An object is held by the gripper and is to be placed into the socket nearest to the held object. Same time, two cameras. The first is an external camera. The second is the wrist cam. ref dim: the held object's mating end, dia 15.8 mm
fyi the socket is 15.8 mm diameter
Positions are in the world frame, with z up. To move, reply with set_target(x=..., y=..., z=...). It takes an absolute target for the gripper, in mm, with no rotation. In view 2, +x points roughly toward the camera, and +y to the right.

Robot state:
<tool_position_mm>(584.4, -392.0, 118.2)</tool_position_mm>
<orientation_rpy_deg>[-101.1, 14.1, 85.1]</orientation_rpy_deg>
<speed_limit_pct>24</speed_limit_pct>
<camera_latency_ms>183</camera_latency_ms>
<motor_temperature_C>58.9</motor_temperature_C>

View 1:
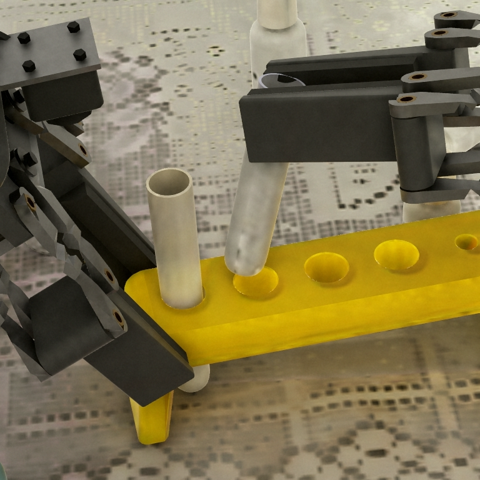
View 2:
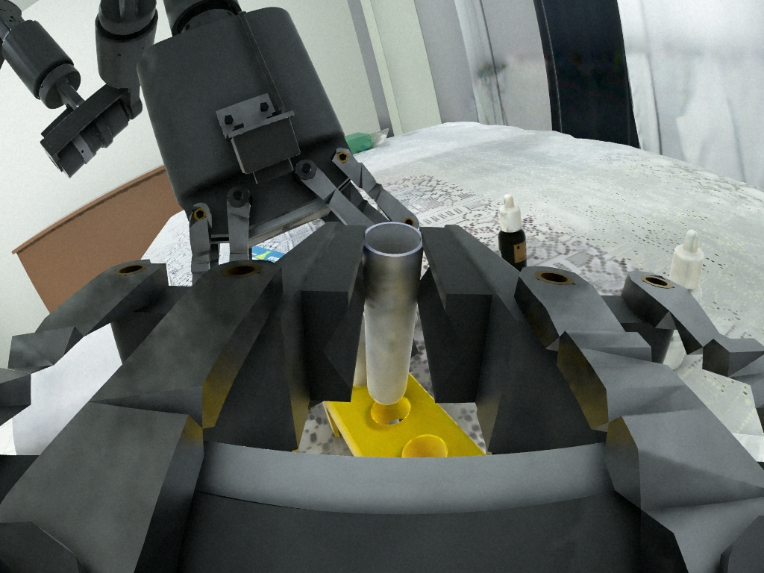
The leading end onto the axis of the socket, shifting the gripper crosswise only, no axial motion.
set_target(x=589.1, y=-391.8, z=118.2)
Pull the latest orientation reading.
[-101.1, 14.1, 85.1]
